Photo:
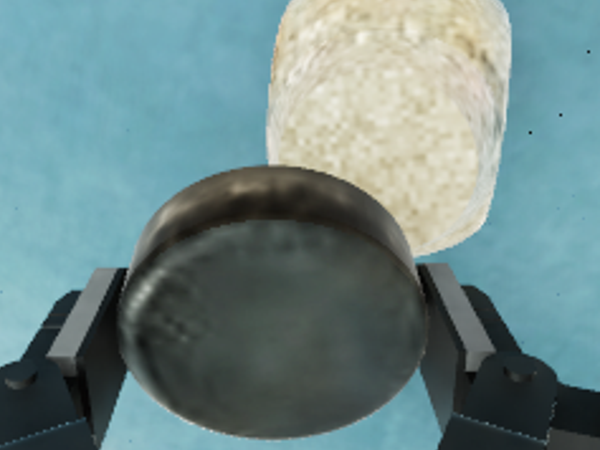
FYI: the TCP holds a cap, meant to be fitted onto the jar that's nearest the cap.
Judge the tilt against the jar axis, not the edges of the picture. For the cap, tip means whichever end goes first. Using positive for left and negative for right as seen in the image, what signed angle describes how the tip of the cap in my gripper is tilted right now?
14°
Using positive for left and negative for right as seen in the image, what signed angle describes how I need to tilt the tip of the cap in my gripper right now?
-14°
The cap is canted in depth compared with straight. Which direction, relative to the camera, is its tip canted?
Toward the camera
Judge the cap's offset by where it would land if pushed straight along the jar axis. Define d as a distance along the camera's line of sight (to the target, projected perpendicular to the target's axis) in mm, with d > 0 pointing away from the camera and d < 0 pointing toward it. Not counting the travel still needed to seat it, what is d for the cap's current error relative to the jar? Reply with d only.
19.2
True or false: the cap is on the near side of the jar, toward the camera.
False
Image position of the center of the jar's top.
[375, 167]
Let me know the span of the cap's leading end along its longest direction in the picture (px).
283
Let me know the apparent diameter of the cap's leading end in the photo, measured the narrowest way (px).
215
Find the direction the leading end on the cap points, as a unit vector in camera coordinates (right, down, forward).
[0.00, -0.55, 0.84]
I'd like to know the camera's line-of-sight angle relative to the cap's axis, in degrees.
41
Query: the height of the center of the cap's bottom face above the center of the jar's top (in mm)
41.1
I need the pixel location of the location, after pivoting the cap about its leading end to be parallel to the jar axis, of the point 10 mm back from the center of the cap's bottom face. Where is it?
[262, 308]
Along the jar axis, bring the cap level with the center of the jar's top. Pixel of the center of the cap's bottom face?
[303, 210]
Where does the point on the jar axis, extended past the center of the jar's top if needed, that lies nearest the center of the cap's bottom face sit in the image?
[360, 236]
